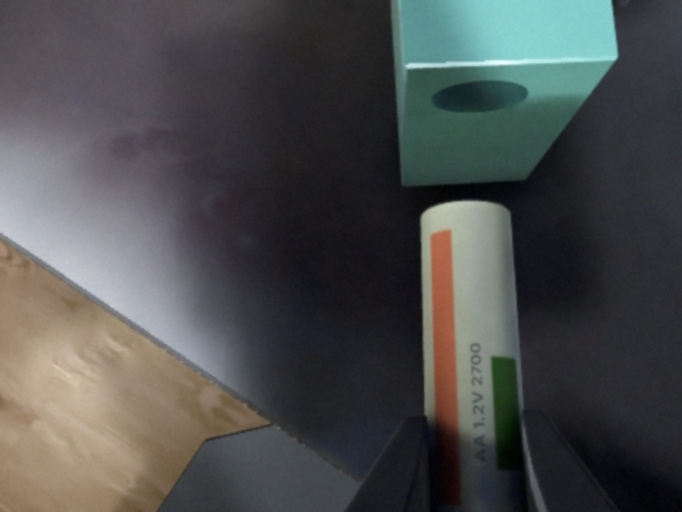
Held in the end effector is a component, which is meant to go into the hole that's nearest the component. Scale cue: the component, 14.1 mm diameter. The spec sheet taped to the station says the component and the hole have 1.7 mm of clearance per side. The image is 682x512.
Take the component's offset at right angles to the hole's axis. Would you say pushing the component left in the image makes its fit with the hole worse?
Yes
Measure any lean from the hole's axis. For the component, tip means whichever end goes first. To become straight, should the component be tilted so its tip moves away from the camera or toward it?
It should be tilted so its tip moves toward the camera.
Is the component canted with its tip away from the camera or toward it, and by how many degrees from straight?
Tip away from the camera, 11°
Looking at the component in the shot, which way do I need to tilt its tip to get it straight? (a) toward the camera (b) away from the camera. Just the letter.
a
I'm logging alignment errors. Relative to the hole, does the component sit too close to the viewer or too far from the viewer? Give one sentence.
It sits too close to the viewer.
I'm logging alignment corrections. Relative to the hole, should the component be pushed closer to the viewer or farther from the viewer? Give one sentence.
It should be pushed farther from the viewer.
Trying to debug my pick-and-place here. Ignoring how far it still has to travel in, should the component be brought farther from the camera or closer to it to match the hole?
Farther
